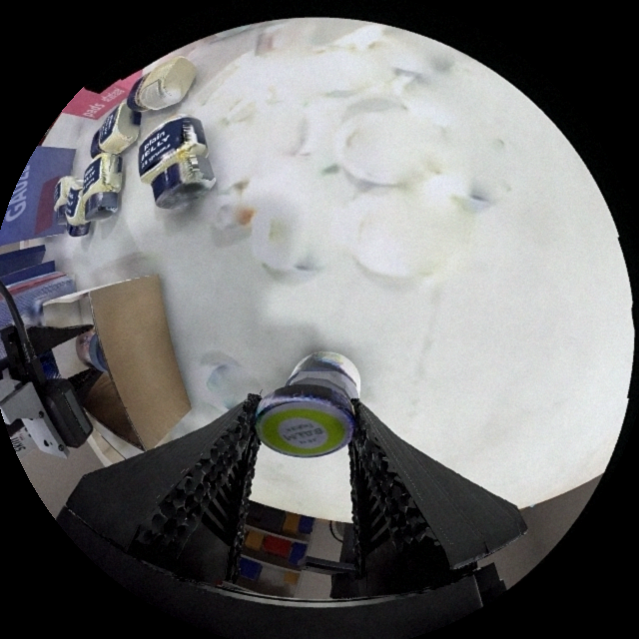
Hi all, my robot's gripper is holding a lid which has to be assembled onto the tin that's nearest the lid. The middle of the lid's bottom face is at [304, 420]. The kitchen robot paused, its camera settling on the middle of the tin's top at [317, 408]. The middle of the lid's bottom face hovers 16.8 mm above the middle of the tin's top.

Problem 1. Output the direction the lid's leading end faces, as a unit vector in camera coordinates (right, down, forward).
[0.00, -0.42, 0.91]
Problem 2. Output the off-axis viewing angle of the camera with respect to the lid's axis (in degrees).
50.1 deg
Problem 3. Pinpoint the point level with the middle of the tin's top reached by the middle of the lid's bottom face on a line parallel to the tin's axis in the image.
[313, 397]
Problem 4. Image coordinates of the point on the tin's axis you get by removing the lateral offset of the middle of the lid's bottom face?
[309, 432]
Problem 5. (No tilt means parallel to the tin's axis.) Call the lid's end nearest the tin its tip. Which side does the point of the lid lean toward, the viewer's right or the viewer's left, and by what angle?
The viewer's left, 12.1°
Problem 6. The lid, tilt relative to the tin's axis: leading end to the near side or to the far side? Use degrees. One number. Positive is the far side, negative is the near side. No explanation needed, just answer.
-4.1
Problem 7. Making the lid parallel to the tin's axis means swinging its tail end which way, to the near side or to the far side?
near side
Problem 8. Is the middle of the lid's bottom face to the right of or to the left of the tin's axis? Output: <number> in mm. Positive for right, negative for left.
-4
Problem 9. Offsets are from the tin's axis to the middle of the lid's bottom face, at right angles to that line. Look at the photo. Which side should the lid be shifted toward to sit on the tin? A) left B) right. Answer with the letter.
B
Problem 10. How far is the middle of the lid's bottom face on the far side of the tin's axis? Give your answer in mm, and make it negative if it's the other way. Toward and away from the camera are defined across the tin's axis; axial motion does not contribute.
-6
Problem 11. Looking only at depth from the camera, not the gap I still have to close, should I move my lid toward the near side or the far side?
Toward the far side.
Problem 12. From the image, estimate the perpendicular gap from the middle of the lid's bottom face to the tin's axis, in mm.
7 mm
